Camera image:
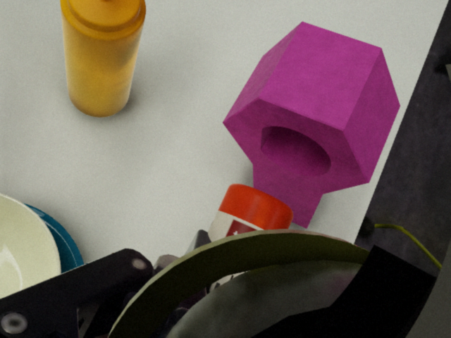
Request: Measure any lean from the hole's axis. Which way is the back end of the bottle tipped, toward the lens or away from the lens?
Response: Away from the lens
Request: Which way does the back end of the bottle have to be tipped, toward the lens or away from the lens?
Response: Toward the lens
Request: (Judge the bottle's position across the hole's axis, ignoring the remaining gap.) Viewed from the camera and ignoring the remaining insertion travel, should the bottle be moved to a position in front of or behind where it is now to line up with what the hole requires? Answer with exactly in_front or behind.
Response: in_front
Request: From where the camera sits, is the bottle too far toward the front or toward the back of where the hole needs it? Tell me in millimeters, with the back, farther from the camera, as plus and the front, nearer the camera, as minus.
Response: +3.0 mm
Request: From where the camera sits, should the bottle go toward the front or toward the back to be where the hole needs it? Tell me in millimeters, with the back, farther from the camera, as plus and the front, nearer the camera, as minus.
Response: -3.0 mm
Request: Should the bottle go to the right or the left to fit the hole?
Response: It should go to the right.
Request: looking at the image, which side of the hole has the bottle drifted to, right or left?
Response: left
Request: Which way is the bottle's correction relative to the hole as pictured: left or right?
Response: Right
